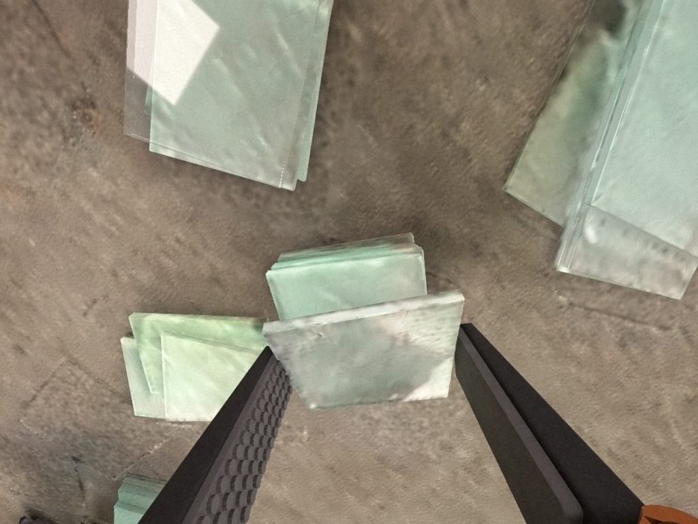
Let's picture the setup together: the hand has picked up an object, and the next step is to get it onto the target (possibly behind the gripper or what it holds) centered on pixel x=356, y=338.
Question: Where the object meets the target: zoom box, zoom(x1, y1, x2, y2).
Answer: zoom(170, 150, 520, 500)
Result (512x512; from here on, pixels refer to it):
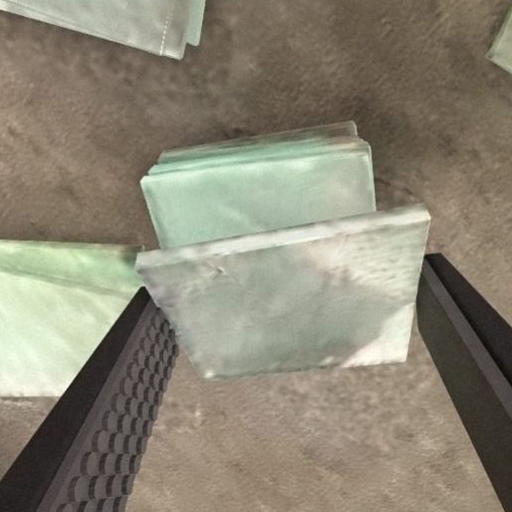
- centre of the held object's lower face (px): [290, 305]
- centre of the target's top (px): [272, 275]
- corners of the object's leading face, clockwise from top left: [129, 241], [424, 204], [404, 351], [203, 371]
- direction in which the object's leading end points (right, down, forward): [-0.03, -0.66, 0.75]
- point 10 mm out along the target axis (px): [272, 297]
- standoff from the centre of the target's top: 13.5 mm
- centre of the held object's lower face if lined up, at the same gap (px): [272, 305]
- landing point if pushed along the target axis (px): [288, 275]
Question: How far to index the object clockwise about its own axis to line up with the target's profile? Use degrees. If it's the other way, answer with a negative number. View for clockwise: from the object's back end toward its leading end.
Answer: -1
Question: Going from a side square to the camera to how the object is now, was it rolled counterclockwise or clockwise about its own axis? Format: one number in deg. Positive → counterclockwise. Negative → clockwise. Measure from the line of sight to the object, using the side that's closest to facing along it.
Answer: 4
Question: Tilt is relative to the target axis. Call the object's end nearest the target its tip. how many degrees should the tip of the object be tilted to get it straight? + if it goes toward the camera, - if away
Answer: -20°
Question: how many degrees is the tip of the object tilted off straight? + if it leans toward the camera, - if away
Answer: +20°
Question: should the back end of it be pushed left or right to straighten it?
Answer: left
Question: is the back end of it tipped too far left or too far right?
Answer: right
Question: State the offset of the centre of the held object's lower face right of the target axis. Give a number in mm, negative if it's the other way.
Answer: 4.7
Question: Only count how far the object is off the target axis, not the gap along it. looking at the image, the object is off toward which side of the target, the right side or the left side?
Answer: the right side
